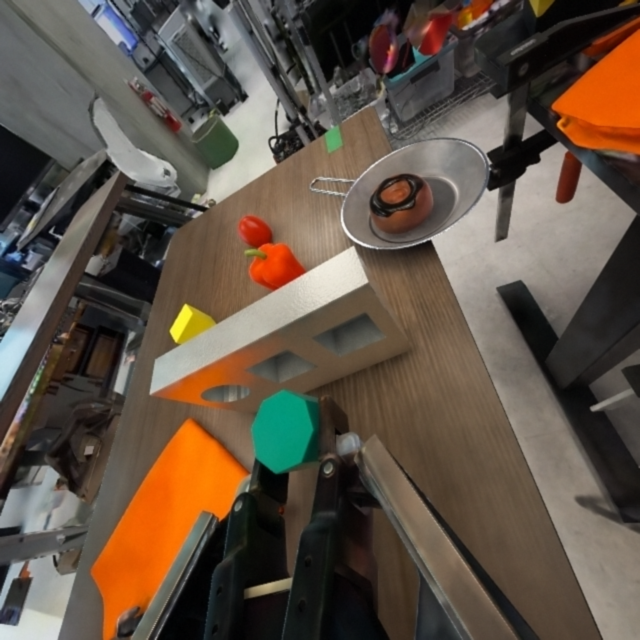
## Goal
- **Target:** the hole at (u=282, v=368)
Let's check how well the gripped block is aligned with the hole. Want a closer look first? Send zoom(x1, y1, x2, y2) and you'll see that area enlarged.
zoom(190, 270, 420, 500)
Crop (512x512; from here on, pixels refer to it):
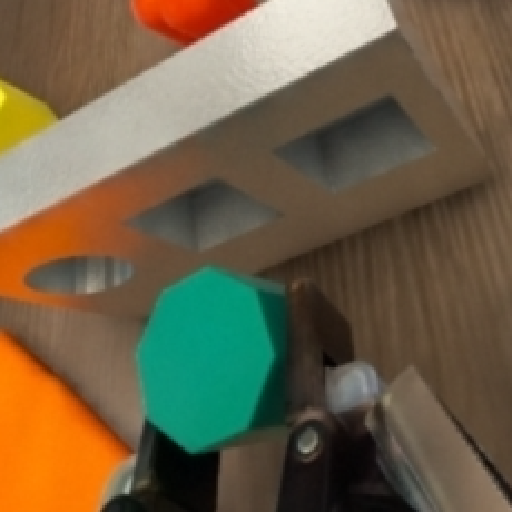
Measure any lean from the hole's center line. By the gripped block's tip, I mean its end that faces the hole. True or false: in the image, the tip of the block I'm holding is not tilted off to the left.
False
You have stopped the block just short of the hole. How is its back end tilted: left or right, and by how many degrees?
Right, 6°
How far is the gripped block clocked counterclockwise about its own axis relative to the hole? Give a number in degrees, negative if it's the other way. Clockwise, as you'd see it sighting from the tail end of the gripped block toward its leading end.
2
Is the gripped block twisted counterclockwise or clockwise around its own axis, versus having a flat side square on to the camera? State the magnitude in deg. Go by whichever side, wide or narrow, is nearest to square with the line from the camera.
31° counterclockwise
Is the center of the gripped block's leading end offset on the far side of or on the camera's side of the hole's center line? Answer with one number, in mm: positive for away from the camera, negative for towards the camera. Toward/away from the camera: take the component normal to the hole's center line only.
-20.2
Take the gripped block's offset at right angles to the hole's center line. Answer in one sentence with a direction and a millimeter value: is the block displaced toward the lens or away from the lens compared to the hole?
It is displaced 20.2 mm toward the lens.
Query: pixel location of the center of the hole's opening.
[206, 219]
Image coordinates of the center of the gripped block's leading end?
[232, 288]
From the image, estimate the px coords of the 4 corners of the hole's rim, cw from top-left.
[118, 223], [215, 176], [285, 215], [198, 252]
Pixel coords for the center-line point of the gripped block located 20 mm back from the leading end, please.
[251, 364]
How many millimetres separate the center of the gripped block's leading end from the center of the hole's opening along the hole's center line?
30.8 mm
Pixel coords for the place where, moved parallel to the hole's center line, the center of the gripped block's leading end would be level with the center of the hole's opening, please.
[217, 188]
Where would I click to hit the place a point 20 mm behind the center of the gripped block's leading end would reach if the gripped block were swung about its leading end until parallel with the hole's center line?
[243, 366]
